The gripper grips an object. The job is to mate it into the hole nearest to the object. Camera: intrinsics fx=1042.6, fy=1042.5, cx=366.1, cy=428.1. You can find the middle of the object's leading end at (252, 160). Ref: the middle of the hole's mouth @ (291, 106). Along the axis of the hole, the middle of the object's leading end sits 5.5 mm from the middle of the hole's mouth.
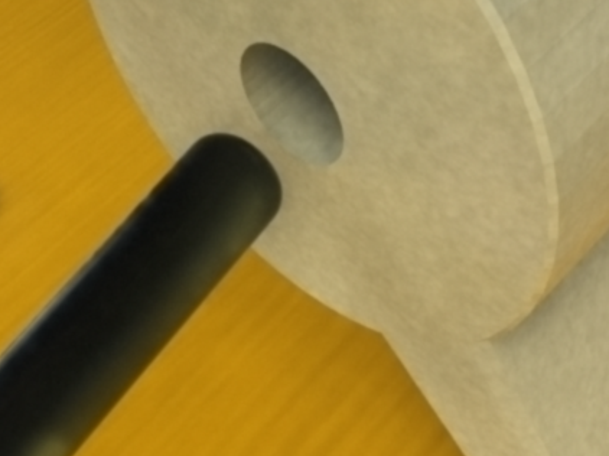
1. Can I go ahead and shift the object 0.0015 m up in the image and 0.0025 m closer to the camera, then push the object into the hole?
No. Tilt the object's back end 8° up in the image, pivoting on its leading end. Then make that move, and push it straight in.
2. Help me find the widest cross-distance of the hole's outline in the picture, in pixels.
144 px
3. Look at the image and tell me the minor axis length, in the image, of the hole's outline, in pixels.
71 px
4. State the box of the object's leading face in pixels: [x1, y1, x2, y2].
[213, 122, 291, 197]
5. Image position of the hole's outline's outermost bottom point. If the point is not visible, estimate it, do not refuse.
(334, 163)
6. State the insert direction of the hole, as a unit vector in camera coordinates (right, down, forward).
[0.64, -0.67, 0.37]
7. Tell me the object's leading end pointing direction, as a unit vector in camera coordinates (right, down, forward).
[0.56, -0.76, 0.33]
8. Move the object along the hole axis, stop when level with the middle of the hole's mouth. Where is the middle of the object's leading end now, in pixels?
(291, 128)
